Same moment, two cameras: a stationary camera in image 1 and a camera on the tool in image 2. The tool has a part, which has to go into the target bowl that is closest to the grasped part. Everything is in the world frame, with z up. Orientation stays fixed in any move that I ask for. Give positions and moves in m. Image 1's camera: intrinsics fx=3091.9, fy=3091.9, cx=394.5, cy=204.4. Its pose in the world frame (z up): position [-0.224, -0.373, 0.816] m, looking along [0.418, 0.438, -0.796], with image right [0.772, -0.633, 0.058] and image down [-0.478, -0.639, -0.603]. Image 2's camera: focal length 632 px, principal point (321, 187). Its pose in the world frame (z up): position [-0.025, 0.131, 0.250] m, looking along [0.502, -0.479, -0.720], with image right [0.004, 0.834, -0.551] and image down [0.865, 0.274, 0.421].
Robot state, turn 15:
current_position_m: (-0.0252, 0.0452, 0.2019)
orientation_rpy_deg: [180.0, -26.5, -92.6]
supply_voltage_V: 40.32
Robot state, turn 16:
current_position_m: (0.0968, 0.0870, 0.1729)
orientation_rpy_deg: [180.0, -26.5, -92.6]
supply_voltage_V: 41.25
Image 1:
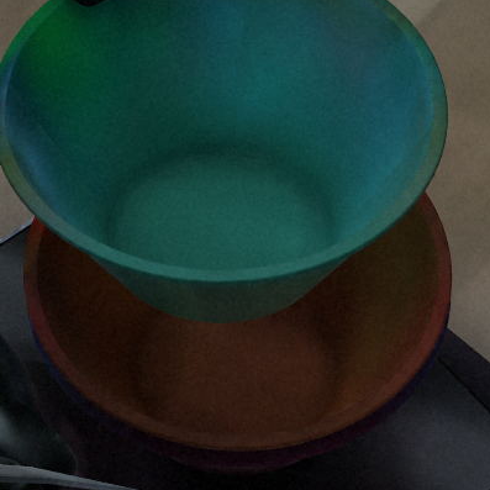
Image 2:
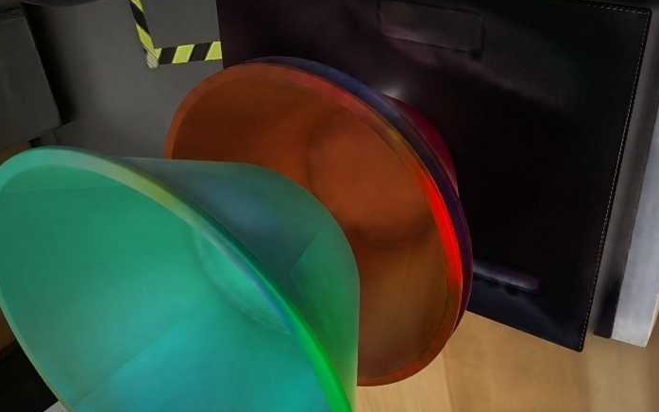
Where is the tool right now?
(0.0968, 0.0870, 0.1729)
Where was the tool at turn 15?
(-0.0252, 0.0452, 0.2019)
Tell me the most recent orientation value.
[180.0, -26.5, -92.6]
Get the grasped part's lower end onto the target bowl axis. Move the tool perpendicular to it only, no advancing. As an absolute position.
(0.1013, 0.0840, 0.1729)
